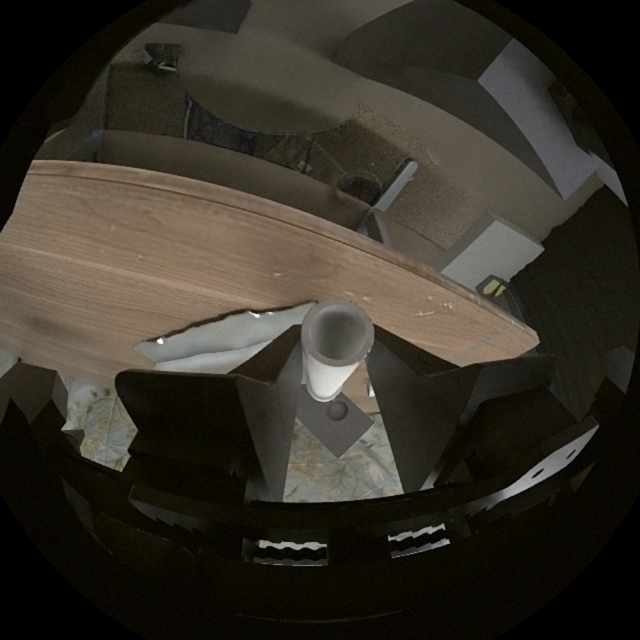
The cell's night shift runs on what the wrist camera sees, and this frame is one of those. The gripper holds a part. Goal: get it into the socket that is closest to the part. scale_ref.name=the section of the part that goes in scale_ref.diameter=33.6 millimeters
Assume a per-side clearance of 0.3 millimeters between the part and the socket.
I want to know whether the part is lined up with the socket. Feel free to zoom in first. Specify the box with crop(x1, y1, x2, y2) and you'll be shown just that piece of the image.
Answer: crop(220, 290, 390, 460)
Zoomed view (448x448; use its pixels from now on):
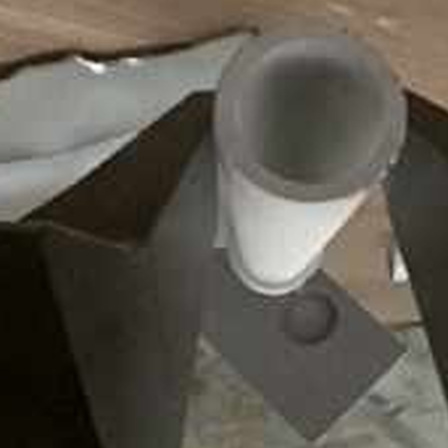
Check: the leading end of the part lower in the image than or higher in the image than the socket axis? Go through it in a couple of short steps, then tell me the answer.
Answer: Leading end at (273, 252), socket at (308, 316)
Gap along the axis ≈ 121.7 mm
Pushed straight in, it lands at (292, 310)
Its miss has a component of 6.5 px up in the image
Scale that way ≈ 1.69 px/mm
Offset = 6.5 / 1.69 = 3.8 mm
=> higher
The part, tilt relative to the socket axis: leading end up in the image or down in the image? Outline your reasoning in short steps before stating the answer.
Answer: Leading end at (273, 252)
50 mm back along its center line: (277, 236)
If it were straight, that would be at (260, 210)
The difference has a component of 25.6 px down in the image
At about 2.89 px/mm, that's 25.6 / 2.89 = 8.9 mm
Its back end leans asin(8.9 / 50) = 10° that way, so its leading end points up in the image
=> up
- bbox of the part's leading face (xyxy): [231, 211, 315, 294]
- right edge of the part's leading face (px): (315, 251)
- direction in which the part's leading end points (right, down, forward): [-0.01, 0.36, 0.93]
